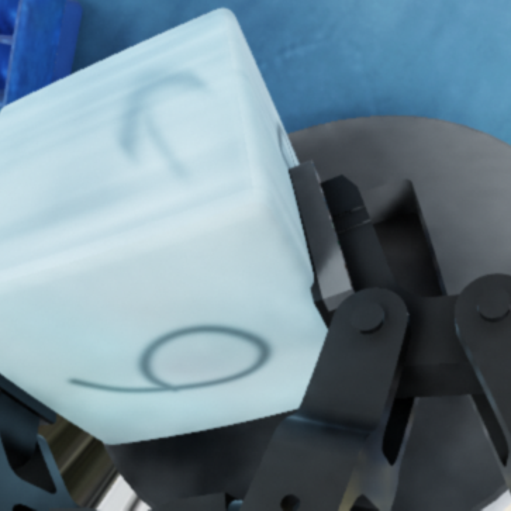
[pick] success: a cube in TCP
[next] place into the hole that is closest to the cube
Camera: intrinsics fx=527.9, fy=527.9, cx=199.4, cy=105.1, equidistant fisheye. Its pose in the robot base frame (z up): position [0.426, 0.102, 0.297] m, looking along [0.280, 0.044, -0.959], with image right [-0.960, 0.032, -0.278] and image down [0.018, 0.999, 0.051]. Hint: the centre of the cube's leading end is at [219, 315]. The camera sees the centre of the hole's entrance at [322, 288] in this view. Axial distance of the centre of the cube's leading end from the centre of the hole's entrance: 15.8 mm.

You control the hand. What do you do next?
Twist the cube 7° clockwise, as seen from its tail end. Move the cube 30 mm right and 2 mm farther from the camera. Then guide it straight in.

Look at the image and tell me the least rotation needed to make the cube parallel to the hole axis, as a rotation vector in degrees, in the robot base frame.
[1, 0, 0]

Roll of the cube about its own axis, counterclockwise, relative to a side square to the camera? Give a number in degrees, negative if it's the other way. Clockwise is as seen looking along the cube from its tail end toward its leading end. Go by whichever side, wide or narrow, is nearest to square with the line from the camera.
-25

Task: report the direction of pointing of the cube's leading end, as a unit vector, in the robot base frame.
[-0.23, 0.80, -0.55]

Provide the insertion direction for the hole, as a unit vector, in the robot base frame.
[-0.23, 0.81, -0.54]

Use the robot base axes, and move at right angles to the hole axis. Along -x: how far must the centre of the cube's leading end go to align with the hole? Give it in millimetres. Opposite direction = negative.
24

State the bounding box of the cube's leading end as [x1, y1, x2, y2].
[108, 195, 365, 447]

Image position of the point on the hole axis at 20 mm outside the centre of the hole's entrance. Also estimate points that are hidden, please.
[305, 250]

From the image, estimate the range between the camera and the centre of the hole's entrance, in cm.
16.8 cm

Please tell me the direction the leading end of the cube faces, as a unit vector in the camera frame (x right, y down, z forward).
[0.40, 0.77, 0.50]

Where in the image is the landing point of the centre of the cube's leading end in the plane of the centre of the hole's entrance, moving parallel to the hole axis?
[239, 341]

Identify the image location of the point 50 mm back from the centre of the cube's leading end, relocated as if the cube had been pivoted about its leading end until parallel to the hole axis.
[136, 199]
